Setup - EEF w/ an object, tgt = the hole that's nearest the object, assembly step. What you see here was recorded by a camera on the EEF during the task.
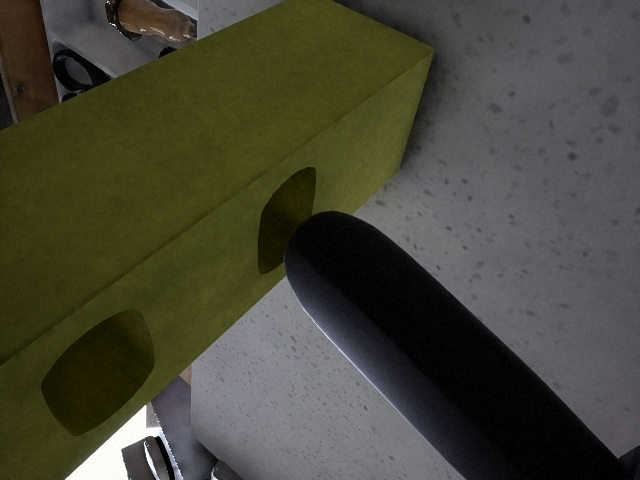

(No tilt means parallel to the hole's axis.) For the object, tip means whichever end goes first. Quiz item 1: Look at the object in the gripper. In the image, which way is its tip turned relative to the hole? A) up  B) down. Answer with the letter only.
A

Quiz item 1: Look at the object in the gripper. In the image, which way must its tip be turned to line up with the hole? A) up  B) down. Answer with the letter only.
B
